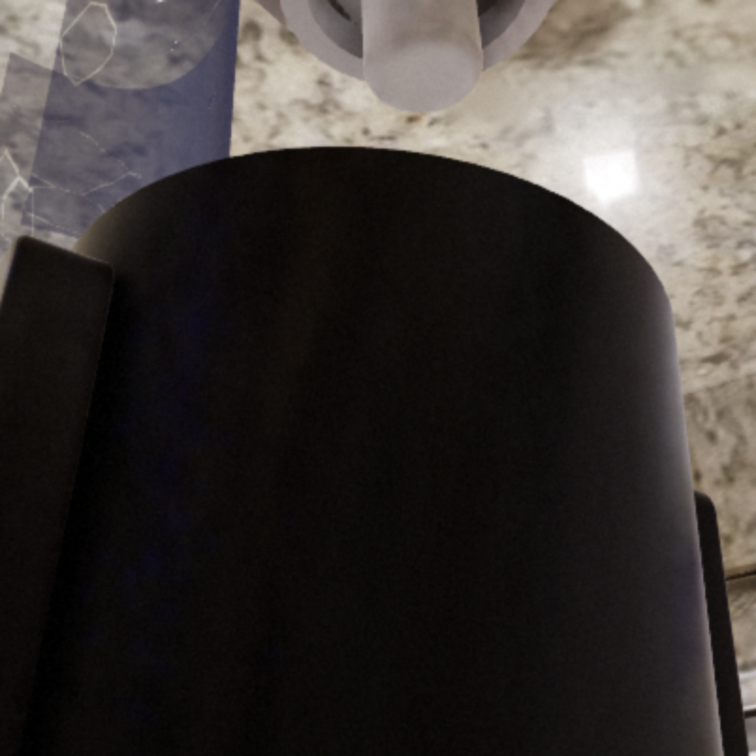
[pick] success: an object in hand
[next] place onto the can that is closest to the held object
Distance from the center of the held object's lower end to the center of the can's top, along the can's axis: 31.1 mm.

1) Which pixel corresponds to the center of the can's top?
(423, 77)

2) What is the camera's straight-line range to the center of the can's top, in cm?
12.2 cm

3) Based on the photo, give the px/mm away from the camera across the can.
7.3

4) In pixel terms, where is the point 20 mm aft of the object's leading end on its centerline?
(343, 569)

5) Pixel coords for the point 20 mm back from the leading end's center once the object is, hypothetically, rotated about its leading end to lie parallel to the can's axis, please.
(363, 567)

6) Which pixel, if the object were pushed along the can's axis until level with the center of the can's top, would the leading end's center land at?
(353, 88)

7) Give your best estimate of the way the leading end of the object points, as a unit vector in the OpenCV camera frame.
[0.09, -0.80, 0.59]

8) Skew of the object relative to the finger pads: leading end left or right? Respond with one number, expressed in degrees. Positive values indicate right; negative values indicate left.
0

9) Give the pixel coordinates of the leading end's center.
(358, 344)

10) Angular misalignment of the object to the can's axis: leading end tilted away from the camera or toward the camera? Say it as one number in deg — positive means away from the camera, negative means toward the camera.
-1

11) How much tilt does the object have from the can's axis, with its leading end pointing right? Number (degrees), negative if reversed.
4

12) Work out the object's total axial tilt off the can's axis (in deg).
4
